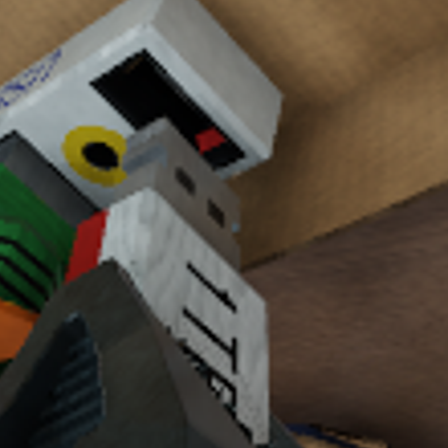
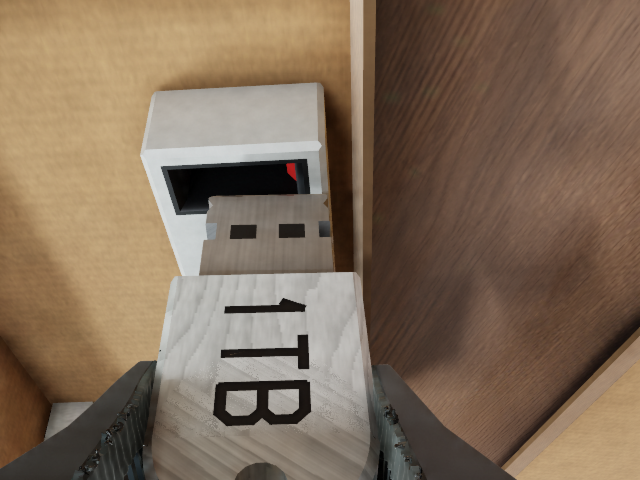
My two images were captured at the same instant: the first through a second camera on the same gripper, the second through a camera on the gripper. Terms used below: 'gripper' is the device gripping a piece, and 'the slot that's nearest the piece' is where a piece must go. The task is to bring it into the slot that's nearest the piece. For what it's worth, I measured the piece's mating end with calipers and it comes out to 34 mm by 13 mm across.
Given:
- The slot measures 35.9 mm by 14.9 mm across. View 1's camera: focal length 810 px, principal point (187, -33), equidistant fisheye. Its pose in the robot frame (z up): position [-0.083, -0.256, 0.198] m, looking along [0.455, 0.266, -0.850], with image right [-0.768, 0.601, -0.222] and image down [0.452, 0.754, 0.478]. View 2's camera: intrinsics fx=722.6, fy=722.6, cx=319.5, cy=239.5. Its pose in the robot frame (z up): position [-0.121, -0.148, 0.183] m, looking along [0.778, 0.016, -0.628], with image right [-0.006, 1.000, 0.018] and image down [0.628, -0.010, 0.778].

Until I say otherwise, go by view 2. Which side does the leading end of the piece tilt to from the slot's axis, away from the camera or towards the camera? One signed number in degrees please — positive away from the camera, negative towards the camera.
+11.5
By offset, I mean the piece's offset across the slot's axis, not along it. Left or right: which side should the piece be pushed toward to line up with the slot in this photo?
left
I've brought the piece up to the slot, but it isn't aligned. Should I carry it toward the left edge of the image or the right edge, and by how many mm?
The left edge, 9.4 mm
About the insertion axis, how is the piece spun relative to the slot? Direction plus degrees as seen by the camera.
CW 3.8°
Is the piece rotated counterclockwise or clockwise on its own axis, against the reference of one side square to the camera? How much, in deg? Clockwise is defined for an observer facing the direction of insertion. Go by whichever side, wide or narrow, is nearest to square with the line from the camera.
3.1° counterclockwise
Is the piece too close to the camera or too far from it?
Too close
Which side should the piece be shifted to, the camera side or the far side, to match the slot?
The far side, 2.1 mm.
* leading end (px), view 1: (184, 165)
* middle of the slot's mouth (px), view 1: (168, 119)
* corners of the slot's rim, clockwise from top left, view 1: (97, 84), (144, 55), (237, 153), (190, 177)
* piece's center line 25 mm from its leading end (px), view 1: (178, 227)
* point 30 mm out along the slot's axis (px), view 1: (138, 195)
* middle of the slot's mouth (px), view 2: (238, 188)
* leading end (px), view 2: (269, 209)
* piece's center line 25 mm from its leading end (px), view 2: (268, 266)
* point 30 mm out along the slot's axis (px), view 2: (233, 267)
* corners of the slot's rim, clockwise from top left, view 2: (168, 170), (300, 163), (305, 204), (181, 210)
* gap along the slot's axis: 9.9 mm
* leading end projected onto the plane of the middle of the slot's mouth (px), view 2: (270, 185)
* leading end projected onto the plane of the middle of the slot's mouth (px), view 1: (192, 142)
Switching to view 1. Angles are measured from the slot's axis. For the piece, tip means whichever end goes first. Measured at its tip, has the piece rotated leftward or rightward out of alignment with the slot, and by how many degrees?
Leftward, 7.9°
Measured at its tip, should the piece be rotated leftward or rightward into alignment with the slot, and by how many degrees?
Rightward, 7.9°
